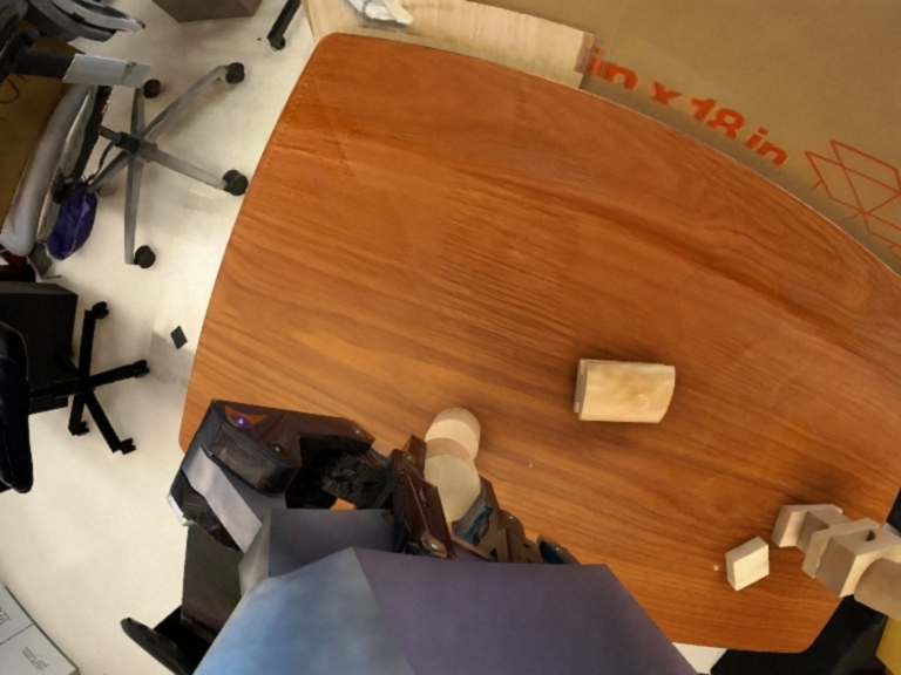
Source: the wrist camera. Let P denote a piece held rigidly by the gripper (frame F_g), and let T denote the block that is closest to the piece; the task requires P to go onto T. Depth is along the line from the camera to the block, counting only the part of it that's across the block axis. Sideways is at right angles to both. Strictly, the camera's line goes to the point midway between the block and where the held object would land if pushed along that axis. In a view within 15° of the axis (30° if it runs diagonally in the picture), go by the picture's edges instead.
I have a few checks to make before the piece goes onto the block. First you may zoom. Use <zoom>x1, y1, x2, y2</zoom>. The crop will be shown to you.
<zoom>400, 400, 520, 520</zoom>
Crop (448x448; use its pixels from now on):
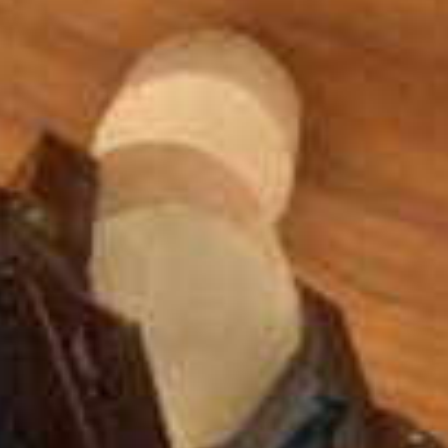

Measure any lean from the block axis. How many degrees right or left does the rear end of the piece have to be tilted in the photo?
7° left.

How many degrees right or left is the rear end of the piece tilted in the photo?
7° right.

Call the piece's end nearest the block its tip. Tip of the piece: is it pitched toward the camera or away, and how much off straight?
Away, 6°

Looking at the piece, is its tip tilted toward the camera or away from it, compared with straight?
away

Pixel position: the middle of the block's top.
x=191, y=169

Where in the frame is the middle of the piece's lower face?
x=154, y=253

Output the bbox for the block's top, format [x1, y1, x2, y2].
[91, 72, 292, 263]

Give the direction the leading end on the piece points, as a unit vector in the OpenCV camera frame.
[-0.04, 0.01, 1.00]

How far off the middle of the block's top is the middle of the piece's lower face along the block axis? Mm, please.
35.6 mm

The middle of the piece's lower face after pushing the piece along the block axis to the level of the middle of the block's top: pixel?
x=188, y=169

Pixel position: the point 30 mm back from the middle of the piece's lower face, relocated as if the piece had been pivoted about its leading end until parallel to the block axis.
x=115, y=350

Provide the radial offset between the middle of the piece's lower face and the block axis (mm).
0.4 mm
